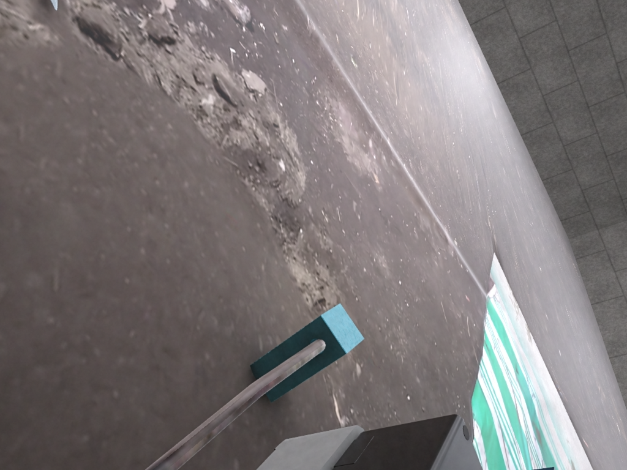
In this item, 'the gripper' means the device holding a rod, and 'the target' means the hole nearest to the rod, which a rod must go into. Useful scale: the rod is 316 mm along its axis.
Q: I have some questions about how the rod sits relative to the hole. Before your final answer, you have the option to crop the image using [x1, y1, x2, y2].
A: [280, 280, 380, 380]
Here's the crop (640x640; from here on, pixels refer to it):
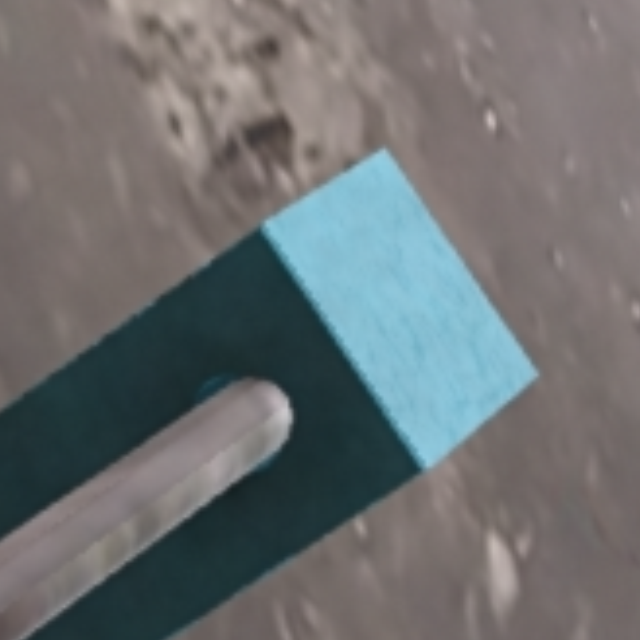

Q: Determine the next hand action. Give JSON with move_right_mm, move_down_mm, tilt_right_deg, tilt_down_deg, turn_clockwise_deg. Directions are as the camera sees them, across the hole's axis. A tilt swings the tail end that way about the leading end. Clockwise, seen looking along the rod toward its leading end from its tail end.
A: {"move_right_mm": -6.0, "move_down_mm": 4.4, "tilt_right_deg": 0, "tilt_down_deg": -1, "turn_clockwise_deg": 0}
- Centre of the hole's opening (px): (237, 423)
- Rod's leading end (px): (264, 409)
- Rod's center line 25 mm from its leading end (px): (153, 493)
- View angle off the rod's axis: 30°
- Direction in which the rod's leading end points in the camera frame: [0.41, -0.13, 0.90]
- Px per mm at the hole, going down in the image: 9.8
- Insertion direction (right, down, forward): [0.41, -0.12, 0.90]
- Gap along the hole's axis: 7 mm
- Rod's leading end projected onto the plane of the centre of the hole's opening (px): (293, 388)
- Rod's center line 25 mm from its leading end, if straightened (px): (153, 490)
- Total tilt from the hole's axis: 1°
